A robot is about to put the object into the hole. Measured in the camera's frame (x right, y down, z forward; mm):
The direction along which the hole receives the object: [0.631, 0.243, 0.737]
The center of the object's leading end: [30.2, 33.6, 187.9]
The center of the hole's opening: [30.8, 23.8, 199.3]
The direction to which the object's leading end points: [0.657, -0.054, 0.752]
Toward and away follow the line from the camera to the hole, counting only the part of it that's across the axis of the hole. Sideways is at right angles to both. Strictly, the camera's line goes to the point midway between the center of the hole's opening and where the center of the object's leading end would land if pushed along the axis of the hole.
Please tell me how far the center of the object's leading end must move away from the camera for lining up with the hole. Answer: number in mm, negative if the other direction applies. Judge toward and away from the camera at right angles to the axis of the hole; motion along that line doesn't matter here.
8.3

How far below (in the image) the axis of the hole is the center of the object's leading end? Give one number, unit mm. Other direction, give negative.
10.7

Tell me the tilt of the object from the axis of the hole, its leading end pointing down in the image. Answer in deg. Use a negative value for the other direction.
-17
